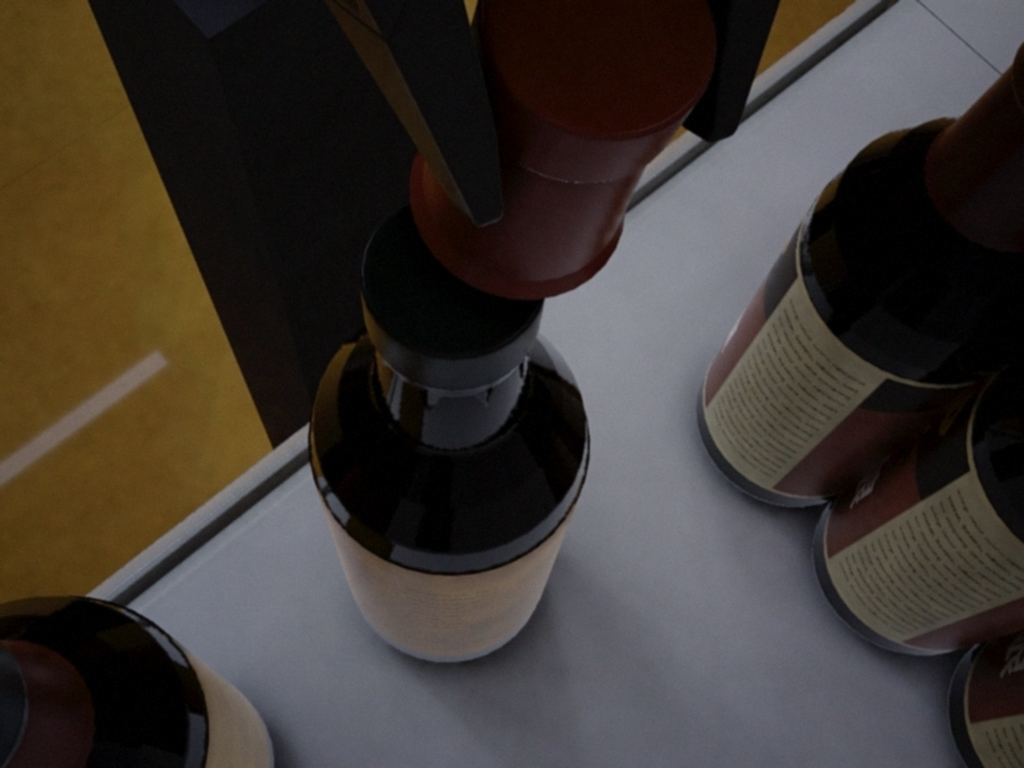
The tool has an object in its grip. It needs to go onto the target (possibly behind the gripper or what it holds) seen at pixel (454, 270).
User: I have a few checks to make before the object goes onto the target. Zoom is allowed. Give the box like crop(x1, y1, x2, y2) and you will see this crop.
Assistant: crop(190, 0, 740, 550)
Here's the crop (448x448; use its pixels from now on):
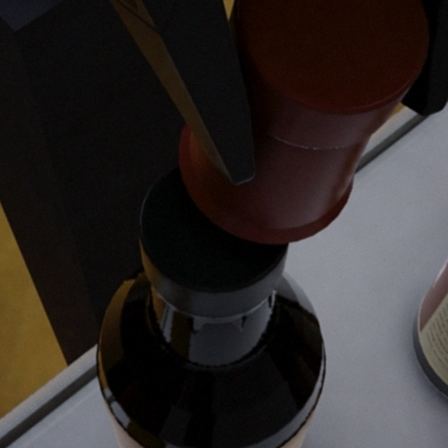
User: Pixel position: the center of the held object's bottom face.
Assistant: (268, 159)
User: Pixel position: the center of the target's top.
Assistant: (215, 220)
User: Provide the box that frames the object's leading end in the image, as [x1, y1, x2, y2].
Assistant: [178, 79, 354, 243]
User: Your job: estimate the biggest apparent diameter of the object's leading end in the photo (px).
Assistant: 179 px
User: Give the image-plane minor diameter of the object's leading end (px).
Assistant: 160 px
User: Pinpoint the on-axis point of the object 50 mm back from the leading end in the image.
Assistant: (324, 47)
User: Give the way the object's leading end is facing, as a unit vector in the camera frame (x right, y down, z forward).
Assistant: [-0.19, 0.24, 0.95]
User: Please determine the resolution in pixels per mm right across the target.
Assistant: 4.6
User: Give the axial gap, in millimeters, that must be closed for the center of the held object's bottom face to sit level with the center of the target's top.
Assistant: 7.1 mm
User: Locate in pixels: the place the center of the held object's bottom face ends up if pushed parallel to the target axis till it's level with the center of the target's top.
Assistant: (266, 175)
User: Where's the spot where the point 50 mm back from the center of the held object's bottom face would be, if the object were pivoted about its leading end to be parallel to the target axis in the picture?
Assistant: (287, 17)
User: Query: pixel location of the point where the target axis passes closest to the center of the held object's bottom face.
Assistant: (215, 206)
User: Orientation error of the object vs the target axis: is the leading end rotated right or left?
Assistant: left
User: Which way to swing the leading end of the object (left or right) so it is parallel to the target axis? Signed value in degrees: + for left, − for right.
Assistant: -8
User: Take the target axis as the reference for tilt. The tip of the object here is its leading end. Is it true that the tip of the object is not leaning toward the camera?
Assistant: Yes
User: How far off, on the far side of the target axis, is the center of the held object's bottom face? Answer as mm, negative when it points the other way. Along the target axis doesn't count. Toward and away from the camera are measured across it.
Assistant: 12.2
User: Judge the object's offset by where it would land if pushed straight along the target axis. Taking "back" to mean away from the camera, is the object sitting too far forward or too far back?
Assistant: too far back
